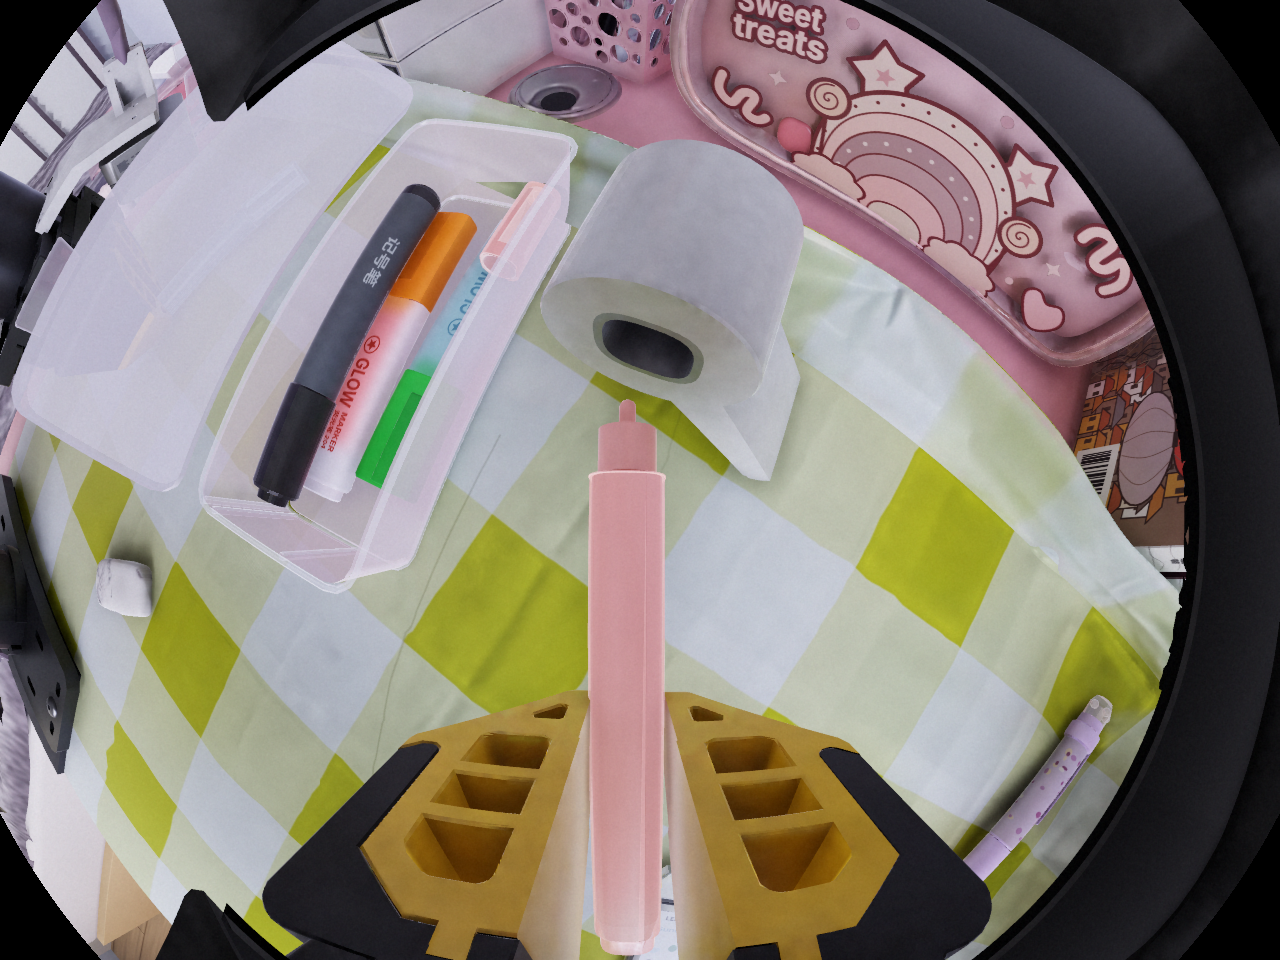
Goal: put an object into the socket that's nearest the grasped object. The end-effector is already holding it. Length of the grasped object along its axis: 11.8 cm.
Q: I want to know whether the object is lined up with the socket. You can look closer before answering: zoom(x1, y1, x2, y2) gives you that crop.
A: zoom(390, 240, 910, 760)
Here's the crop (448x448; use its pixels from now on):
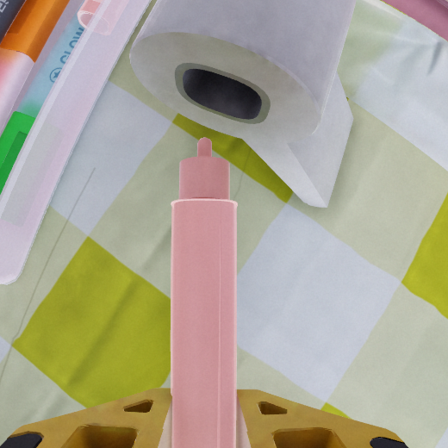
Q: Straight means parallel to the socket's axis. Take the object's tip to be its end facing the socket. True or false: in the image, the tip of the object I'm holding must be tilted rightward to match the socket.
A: True
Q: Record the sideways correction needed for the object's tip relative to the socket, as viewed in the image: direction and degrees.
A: Right, 20°
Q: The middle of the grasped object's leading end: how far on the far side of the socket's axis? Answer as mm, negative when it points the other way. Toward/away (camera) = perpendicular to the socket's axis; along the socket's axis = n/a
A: 0.9
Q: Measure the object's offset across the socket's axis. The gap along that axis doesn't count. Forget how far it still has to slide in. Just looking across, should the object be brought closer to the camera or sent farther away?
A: closer
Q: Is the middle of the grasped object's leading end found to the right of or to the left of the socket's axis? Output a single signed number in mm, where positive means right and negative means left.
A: 0.3
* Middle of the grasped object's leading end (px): (204,137)
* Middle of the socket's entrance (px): (221,95)
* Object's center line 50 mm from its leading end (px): (203,360)
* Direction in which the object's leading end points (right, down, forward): [0.00, -0.98, 0.20]
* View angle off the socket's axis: 65°
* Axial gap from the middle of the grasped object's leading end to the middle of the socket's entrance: 11.2 mm
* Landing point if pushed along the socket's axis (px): (221,97)
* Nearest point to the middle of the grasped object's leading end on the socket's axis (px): (204,136)
